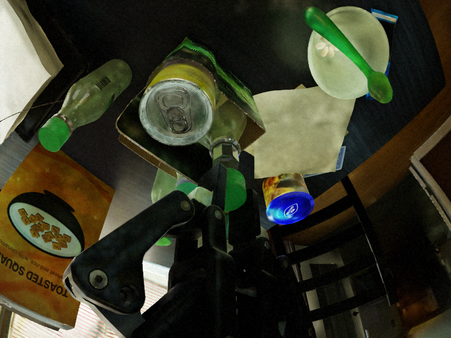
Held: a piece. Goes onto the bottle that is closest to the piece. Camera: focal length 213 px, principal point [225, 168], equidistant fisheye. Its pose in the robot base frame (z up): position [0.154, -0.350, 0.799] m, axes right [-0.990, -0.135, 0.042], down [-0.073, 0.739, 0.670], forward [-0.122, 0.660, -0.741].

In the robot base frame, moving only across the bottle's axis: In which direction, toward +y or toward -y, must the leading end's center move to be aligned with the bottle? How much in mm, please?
-y, 3.7 mm

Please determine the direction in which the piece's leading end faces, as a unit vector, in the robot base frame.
[-0.02, 0.13, -0.99]

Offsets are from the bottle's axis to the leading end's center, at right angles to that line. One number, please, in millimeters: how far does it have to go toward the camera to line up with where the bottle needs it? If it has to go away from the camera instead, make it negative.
+3.7 mm

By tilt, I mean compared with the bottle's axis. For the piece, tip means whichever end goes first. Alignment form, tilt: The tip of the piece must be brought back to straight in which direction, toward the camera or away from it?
The tip must be brought back 8° toward the camera.

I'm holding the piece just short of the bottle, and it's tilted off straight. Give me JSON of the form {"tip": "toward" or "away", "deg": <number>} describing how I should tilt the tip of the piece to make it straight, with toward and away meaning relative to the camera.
{"tip": "toward", "deg": 8}
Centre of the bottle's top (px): [225, 165]
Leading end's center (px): [226, 181]
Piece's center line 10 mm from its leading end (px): [227, 190]
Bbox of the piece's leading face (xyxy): [208, 166, 244, 194]
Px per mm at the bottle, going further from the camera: 1.0
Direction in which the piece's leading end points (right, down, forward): [-0.04, -0.56, 0.83]
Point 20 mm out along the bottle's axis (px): [227, 184]
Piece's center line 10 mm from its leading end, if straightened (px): [227, 191]
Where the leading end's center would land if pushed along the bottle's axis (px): [225, 168]
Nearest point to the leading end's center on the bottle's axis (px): [226, 177]
